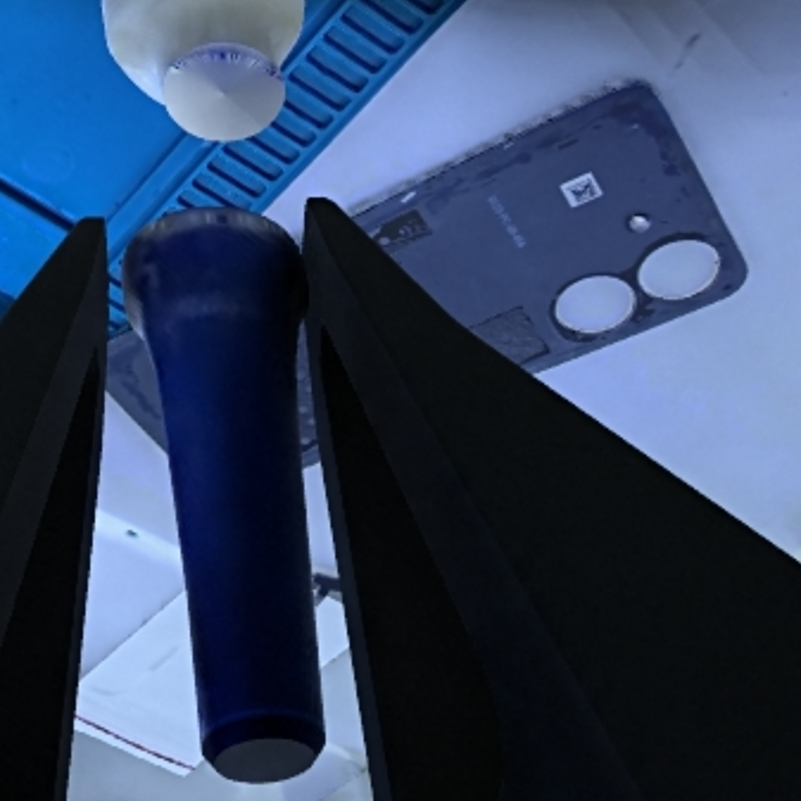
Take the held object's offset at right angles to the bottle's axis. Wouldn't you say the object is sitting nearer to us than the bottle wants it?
No

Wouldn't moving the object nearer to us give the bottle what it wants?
Yes

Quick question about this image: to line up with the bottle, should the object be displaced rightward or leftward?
It should be displaced rightward.

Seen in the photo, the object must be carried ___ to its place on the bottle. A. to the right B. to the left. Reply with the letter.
A

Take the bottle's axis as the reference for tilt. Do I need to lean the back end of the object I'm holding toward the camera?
Yes.

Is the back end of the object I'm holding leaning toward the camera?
No.

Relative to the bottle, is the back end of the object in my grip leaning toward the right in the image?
Yes

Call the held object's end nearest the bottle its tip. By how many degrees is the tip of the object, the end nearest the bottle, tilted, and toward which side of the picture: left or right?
3° to the left

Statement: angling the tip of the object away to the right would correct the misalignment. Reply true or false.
true
